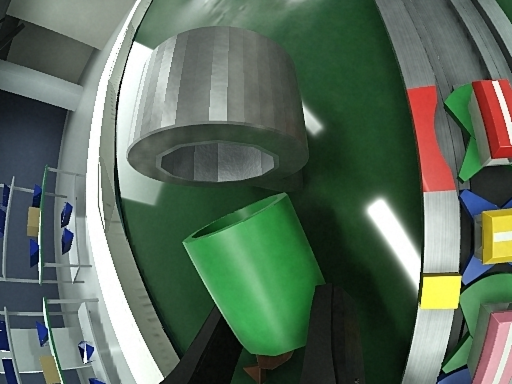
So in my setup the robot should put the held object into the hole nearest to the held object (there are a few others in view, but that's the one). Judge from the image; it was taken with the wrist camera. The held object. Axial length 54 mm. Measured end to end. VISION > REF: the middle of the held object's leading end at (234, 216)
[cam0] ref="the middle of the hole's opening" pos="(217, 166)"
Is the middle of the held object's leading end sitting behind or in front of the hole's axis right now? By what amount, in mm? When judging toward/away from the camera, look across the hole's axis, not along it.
behind, 1.8 mm

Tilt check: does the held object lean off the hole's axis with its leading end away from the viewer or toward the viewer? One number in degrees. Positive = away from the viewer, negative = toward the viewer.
-12

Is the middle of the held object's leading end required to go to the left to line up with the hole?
yes

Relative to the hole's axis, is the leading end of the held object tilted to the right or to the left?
left

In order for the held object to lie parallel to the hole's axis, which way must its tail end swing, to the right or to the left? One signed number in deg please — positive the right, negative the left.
-24

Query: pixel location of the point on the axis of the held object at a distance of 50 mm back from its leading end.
(282, 313)

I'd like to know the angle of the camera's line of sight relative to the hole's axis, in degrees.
71°

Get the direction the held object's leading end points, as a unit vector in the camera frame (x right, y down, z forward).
[-0.42, -0.91, -0.05]

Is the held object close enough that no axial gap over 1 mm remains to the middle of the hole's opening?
no

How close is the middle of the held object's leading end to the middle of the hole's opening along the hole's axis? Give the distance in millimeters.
20.8 mm

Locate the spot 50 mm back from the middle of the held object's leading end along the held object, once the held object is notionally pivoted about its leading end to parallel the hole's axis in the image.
(239, 335)

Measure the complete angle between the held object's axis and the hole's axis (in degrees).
27°
